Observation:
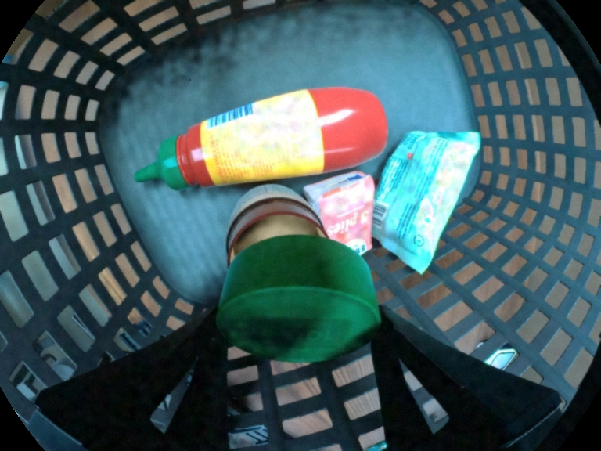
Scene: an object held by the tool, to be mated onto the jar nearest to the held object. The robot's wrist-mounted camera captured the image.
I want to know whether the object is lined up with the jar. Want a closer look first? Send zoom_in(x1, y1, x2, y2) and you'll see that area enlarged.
zoom_in(170, 140, 420, 390)
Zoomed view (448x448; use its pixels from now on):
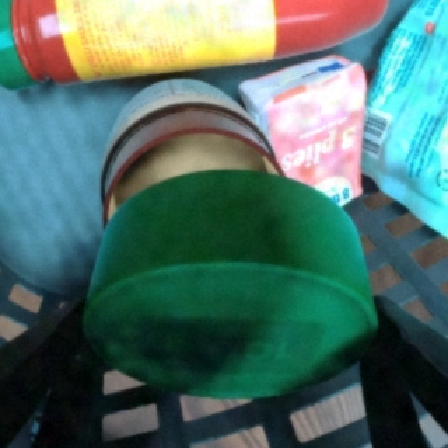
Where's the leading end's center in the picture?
(230, 268)
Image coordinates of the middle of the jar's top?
(200, 222)
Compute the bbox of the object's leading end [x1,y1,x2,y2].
[102, 168, 360, 330]
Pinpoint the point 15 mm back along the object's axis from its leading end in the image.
(230, 318)
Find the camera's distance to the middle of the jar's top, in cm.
12.8 cm
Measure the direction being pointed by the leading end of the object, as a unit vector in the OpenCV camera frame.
[0.01, -0.60, 0.80]
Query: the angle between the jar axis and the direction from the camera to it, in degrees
28
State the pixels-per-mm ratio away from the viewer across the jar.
2.9
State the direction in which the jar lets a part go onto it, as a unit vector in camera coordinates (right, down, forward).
[-0.20, -0.31, 0.93]
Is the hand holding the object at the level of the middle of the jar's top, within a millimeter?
No
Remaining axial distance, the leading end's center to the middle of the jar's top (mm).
22.8 mm
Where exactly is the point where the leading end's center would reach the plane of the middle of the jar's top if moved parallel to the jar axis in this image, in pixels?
(216, 228)
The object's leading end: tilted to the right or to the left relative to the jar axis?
Right
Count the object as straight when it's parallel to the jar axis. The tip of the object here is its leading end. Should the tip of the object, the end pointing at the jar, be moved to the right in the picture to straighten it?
No
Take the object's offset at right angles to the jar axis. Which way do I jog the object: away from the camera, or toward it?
toward
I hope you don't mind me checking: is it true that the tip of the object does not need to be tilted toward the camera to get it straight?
Yes
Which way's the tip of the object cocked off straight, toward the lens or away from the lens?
Toward
